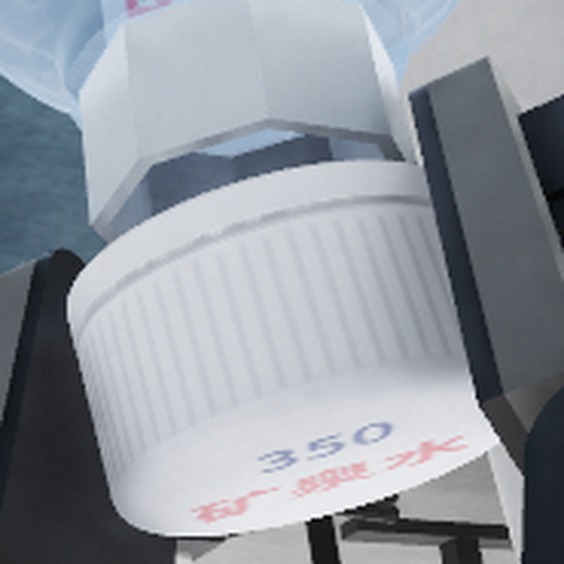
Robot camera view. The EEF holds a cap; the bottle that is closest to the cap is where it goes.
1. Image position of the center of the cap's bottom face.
(267, 262)
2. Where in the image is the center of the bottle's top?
(258, 210)
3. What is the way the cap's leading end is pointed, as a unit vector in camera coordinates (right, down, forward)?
[-0.23, -0.82, 0.52]
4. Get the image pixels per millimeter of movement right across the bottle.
12.2
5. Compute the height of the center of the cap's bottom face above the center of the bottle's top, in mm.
4.9 mm
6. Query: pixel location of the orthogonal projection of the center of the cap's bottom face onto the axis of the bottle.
(267, 263)
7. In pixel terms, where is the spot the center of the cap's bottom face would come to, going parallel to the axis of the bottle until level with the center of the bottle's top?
(258, 209)
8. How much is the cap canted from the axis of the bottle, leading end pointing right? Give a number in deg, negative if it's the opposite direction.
-7.0
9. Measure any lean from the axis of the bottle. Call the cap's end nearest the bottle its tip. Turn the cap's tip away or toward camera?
away
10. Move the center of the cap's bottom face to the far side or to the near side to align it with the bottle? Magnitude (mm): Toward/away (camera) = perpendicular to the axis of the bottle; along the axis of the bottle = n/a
far side, 0.2 mm
